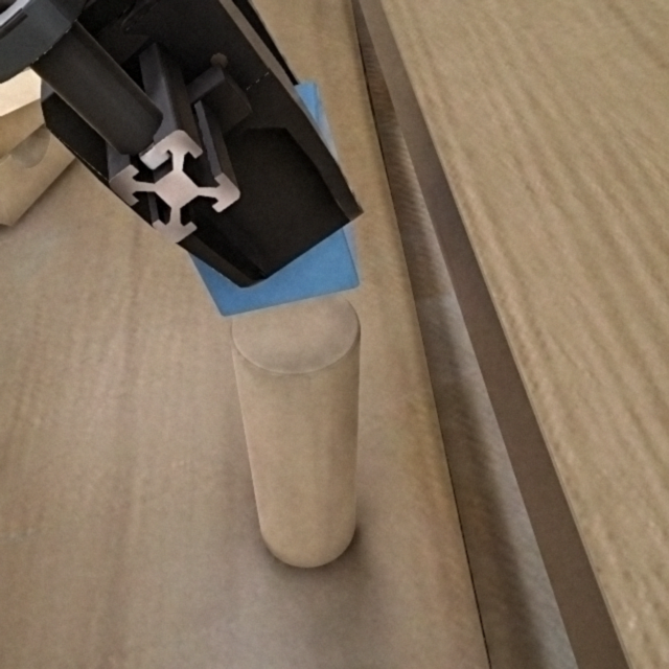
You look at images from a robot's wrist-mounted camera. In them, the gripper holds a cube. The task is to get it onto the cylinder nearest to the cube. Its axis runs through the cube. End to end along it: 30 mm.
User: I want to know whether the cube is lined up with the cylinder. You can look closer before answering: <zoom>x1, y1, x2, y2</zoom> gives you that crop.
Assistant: <zoom>90, 160, 380, 450</zoom>
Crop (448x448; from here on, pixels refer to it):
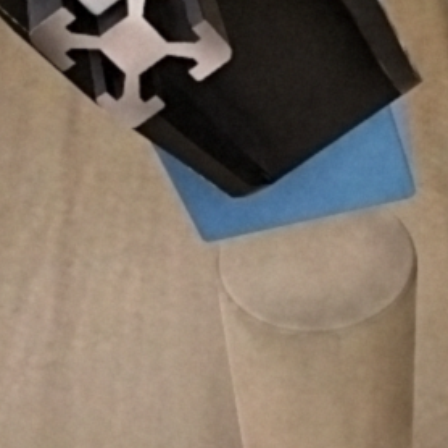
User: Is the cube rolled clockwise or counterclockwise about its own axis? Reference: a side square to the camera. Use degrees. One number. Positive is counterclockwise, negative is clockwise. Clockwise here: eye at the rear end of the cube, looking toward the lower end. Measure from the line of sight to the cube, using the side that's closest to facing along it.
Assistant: -14
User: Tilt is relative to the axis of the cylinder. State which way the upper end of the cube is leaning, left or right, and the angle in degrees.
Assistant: Left, 14 degrees
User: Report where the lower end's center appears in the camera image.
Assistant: x=307, y=151
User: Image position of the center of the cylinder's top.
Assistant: x=316, y=255
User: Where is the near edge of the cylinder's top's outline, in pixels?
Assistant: x=321, y=333
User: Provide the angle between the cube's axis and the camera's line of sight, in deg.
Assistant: 51 degrees
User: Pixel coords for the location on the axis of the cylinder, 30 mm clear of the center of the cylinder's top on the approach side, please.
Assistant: x=305, y=91
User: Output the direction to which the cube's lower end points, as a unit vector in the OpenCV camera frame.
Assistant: [0.25, 0.65, 0.72]
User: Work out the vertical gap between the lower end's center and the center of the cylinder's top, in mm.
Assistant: 19.6 mm
